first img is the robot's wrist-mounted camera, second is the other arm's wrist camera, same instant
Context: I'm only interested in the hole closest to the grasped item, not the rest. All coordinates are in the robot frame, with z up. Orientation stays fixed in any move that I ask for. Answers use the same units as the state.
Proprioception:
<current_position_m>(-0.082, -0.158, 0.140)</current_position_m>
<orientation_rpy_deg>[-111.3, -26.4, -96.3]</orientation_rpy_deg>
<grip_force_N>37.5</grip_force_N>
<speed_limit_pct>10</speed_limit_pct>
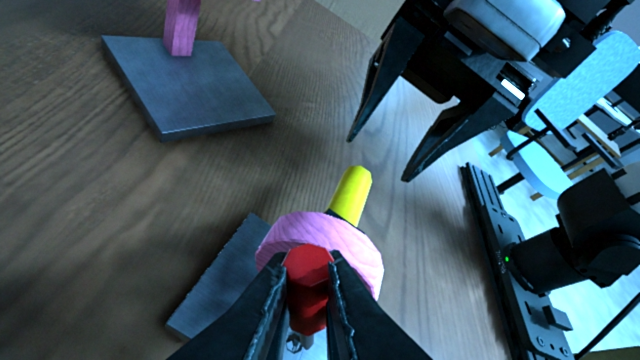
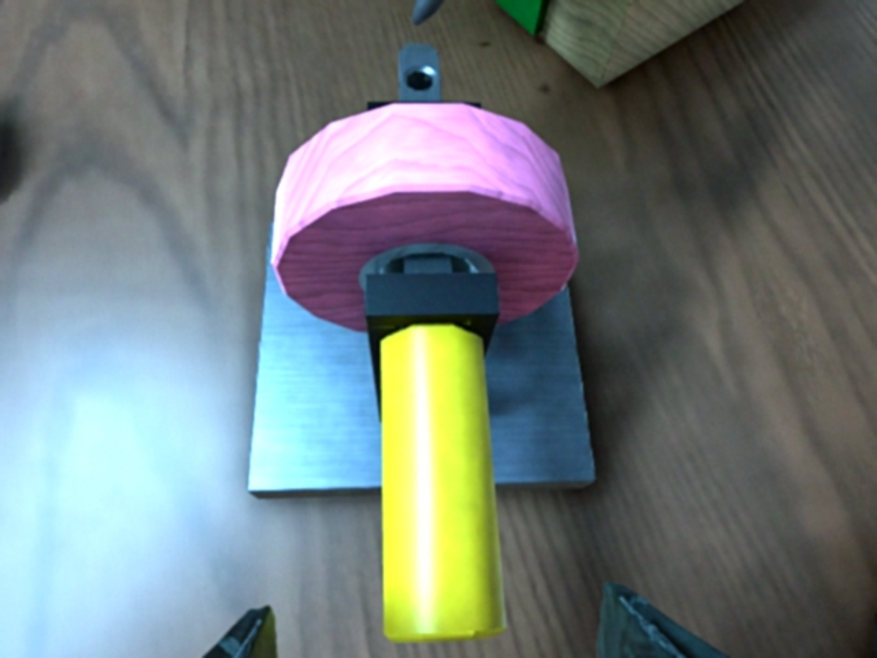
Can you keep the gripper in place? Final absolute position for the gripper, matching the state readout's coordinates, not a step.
(-0.082, -0.158, 0.140)

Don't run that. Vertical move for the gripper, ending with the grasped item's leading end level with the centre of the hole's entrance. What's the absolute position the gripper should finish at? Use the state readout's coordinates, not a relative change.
(-0.082, -0.158, 0.126)

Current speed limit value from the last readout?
10%
